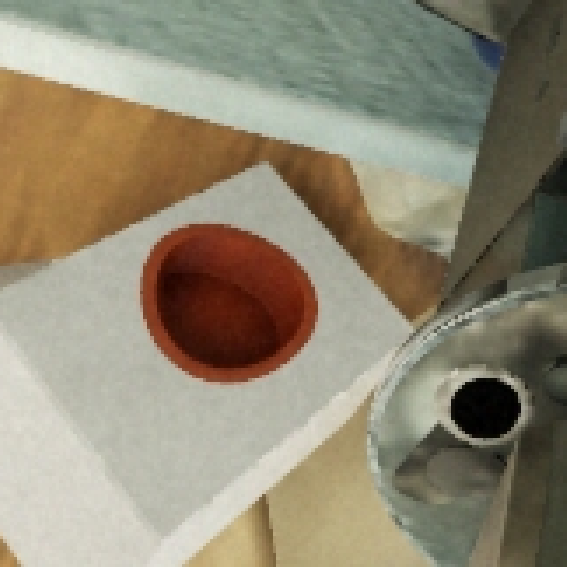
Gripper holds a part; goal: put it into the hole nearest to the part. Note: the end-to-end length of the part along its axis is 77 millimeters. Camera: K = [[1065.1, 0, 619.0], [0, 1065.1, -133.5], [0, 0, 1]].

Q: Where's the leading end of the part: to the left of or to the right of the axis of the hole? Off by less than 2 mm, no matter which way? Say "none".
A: right
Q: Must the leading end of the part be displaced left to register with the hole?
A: yes
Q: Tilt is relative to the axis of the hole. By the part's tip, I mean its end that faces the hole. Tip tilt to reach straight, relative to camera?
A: 7° away from the camera.
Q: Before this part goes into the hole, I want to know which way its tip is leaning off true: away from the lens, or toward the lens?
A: Toward the lens
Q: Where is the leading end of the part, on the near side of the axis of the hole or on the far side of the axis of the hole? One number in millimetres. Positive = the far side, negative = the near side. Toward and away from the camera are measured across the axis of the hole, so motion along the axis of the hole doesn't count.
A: -4.9
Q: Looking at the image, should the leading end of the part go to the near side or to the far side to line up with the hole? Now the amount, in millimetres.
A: far side, 4.9 mm
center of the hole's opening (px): [231, 298]
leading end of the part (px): [497, 69]
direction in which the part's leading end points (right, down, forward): [-0.53, 0.82, 0.23]
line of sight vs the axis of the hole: 41 deg
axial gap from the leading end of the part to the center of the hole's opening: 77.5 mm
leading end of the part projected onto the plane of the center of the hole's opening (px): [283, 361]
